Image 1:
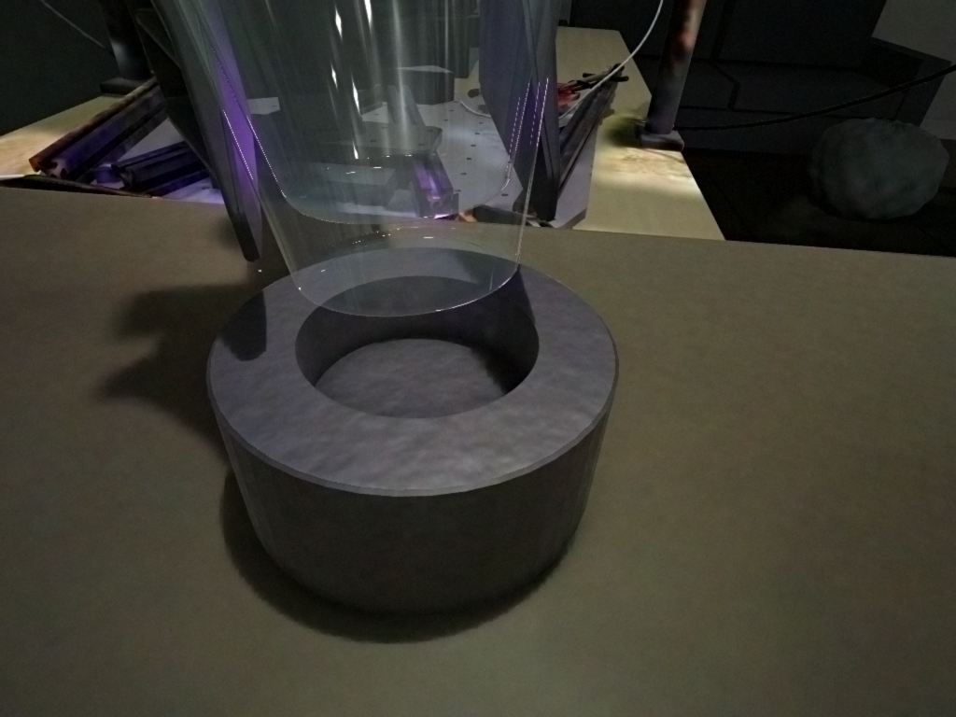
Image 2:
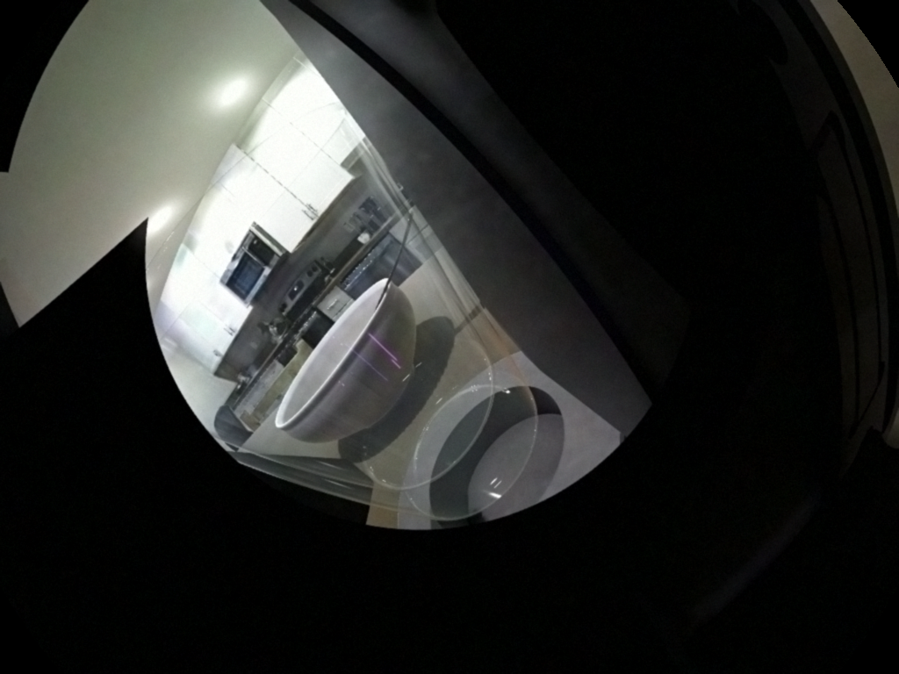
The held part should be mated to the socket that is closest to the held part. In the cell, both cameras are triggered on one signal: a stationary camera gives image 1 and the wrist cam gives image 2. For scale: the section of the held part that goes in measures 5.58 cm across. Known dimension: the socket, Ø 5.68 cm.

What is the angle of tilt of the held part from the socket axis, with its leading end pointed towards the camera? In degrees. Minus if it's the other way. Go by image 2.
-8

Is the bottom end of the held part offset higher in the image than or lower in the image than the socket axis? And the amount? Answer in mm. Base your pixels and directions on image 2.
1 mm lower

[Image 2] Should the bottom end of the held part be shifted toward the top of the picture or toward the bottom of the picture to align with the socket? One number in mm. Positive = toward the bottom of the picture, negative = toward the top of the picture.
-1

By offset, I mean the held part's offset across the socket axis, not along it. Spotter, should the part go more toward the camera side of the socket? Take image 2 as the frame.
No

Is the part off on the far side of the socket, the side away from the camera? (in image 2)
No

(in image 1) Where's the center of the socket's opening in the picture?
(419, 335)

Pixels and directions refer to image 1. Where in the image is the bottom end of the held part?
(409, 269)

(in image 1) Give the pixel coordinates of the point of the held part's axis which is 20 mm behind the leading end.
(398, 179)

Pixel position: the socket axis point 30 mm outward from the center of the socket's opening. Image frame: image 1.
(416, 215)

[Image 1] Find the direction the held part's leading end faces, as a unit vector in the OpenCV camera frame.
[0.05, 0.85, 0.52]

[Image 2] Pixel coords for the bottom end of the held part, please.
(464, 442)

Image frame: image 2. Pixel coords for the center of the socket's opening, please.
(489, 457)

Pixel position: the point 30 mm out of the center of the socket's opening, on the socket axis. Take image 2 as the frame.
(423, 410)

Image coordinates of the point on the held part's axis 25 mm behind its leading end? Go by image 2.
(406, 399)

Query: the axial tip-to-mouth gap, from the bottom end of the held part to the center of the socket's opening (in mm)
15

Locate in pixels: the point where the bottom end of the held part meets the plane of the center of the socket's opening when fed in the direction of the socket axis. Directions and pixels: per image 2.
(496, 463)

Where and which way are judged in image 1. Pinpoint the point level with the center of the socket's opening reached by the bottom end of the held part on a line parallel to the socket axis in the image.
(411, 324)
